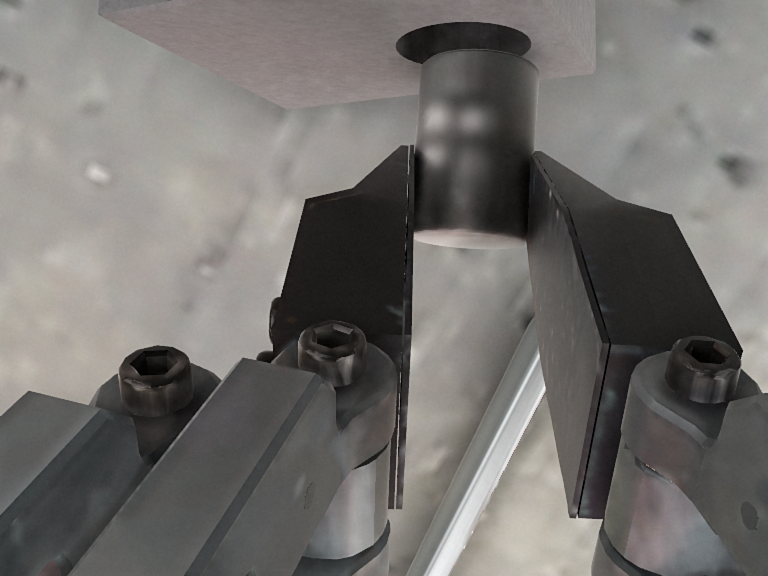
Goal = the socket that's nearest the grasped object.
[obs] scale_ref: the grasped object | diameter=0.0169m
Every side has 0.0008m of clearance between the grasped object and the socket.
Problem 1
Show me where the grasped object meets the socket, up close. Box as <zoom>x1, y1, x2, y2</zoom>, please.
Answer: <zoom>300, 20, 650, 370</zoom>
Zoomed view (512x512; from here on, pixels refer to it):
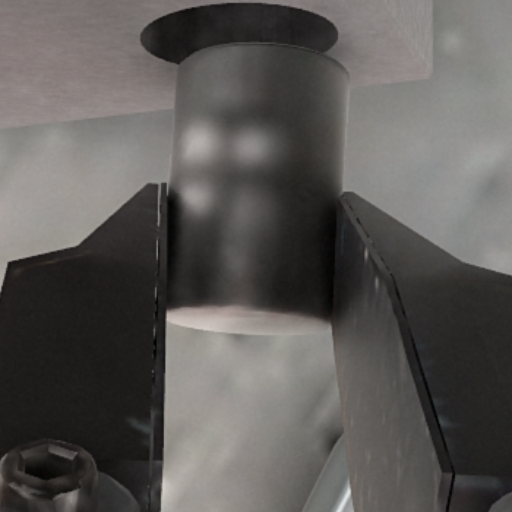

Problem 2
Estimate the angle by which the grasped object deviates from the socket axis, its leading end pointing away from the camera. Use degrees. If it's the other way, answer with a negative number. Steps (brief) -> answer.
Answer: If it were straight, the grasped object would be seen about 72° from end-on
It's seen about 71° from end-on
Its tail end leans 72 - 71 = 1° nearer to the camera, so its leading end points further from the camera
=> 1

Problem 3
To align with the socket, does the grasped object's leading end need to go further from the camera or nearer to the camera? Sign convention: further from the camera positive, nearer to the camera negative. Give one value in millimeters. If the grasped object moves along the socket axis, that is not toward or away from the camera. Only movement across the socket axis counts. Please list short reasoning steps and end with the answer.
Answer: Leading end at (263, 70), socket at (238, 39)
Gap along the axis ≈ 1.2 mm
Pushed straight in, it lands at (263, 58)
Its miss has a component of 19.6 px further from the camera
Scale that way ≈ 3.47 px/mm
Offset = 19.6 / 3.47 = 5.6 mm
=> -5.6
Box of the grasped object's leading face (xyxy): [177, 40, 349, 97]
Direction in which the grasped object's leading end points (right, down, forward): [0.08, -0.99, 0.08]
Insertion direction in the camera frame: [0.01, -1.00, 0.08]
